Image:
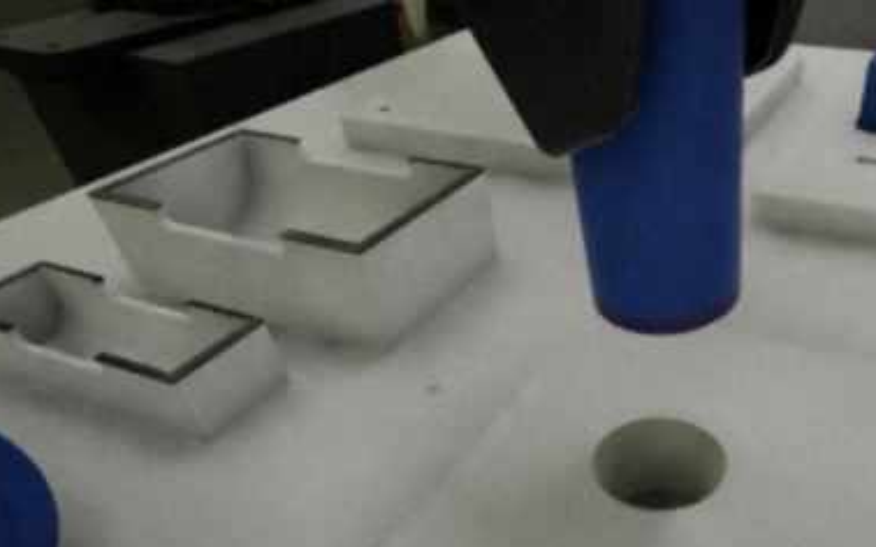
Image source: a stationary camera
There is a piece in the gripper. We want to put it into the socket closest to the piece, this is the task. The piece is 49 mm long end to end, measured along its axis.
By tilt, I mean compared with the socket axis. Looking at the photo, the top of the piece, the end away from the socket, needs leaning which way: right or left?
right
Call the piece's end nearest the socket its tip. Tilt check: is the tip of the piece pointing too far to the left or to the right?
right
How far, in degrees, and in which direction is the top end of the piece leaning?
4° to the left
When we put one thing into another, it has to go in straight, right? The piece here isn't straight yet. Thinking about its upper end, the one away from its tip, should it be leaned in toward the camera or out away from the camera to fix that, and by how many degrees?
Out away from the camera, 3 degrees.
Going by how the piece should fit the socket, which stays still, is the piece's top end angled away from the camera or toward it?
The top end is angled 3 degrees toward the camera.
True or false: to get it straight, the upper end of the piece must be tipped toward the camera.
False
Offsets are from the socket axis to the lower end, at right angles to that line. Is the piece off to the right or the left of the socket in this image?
The right
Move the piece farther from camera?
No
